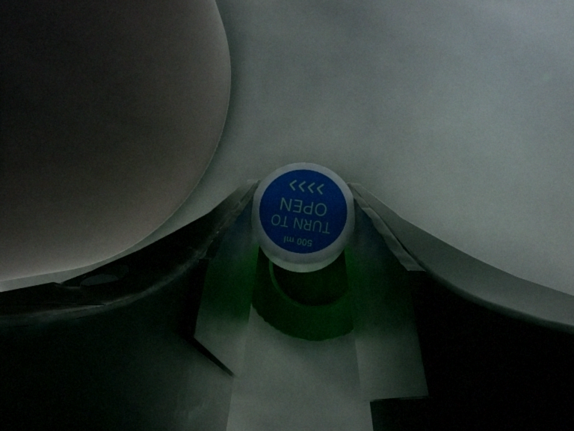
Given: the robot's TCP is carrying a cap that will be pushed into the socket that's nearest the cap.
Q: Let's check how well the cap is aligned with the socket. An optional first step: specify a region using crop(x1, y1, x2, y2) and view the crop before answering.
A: crop(200, 100, 450, 350)
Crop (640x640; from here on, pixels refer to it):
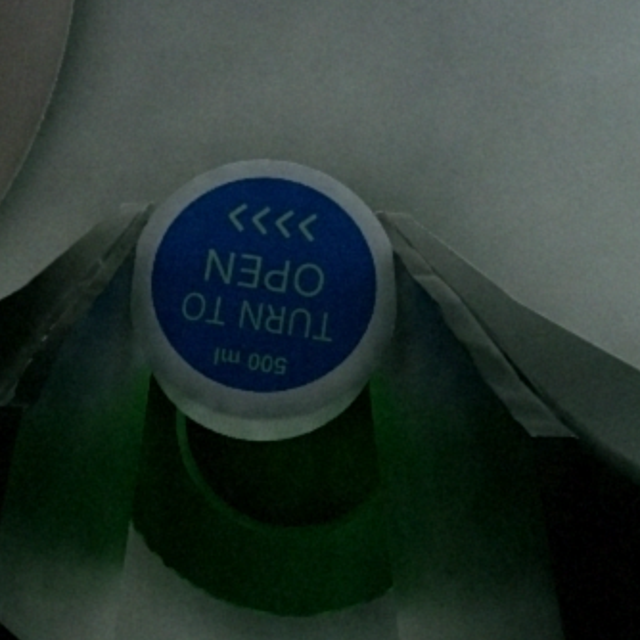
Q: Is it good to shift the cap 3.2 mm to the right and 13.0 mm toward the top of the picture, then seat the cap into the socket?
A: No. That move goes the wrong way. Swing the cap's back end 4 deg to the left and 11 deg toward the bottom of the picture, pivoting on its leading end. Move the cap 3.2 mm to the right and 13.0 mm toward the bottom of the picture. Then slide it straight in.
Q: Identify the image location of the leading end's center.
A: (261, 319)
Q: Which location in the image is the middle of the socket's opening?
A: (290, 420)
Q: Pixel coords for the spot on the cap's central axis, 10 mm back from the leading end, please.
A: (262, 297)
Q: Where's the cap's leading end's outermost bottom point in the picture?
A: (262, 441)
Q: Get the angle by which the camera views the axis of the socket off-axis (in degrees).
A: 2
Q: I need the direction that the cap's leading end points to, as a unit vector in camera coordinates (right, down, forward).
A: [0.03, 0.28, 0.96]
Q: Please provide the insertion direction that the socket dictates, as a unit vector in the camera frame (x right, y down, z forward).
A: [0.09, 0.10, 0.99]
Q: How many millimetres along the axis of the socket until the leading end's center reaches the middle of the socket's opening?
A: Can't tell exactly from nearly end-on: roughly 8 to 22 mm. A side view would settle it.
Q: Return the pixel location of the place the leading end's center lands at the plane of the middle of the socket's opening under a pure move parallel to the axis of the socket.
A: (266, 326)
